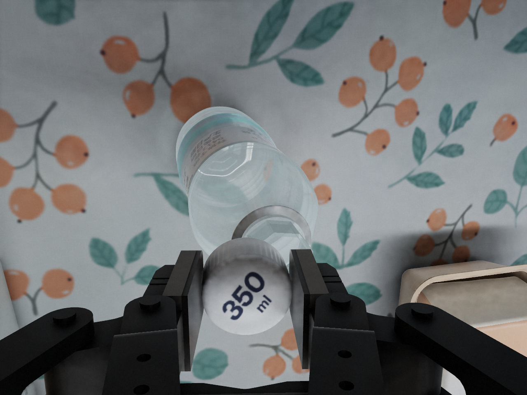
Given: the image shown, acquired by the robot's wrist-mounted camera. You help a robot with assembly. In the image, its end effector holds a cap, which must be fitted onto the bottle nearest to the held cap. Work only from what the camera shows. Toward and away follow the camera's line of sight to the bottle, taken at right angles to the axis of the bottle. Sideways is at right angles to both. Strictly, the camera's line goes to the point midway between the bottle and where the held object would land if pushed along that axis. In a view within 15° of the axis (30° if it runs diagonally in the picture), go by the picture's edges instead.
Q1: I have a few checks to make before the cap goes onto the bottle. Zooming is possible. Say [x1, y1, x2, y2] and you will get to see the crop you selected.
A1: [130, 165, 360, 395]
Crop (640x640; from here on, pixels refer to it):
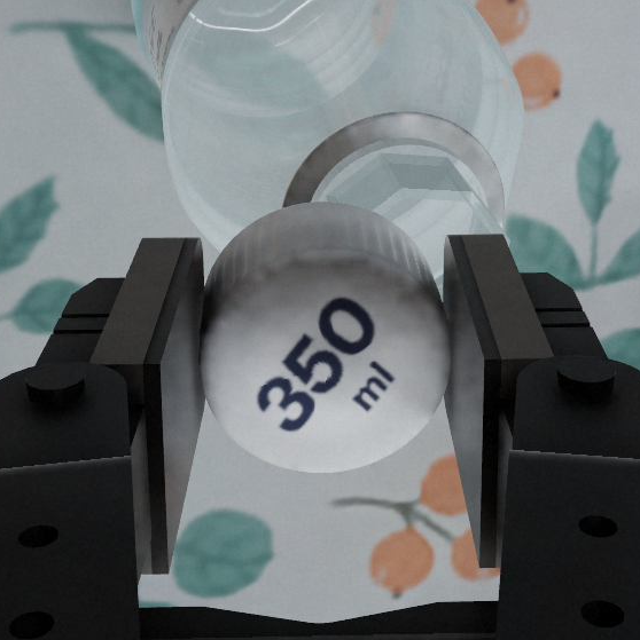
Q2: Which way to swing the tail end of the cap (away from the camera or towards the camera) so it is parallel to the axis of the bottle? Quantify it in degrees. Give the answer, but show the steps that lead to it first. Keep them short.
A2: If it were straight, the cap would be seen about 32° from end-on
It's seen about 27° from end-on
Its tail end leans 32 - 27 = 5° towards the camera, so its leading end points away from the camera
Final answer: away, 5 degrees
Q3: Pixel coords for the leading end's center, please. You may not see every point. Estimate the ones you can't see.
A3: (320, 309)
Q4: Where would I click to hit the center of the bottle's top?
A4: (421, 269)
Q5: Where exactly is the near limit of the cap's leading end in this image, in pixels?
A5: (274, 210)
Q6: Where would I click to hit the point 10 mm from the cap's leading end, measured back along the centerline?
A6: (325, 348)
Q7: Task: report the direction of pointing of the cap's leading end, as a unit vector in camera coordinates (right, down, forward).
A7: [-0.10, -0.30, 0.95]
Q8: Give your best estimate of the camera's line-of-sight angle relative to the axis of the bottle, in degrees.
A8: 33 degrees
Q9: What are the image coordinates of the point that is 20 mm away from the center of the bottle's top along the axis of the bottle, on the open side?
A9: (465, 351)
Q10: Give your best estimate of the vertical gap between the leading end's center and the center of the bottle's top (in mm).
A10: 4.0 mm
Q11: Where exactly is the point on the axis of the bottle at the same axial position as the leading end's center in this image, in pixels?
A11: (429, 284)
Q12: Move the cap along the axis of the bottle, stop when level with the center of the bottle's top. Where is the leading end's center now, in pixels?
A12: (314, 294)
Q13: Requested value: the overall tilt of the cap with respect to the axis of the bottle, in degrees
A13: 8 degrees
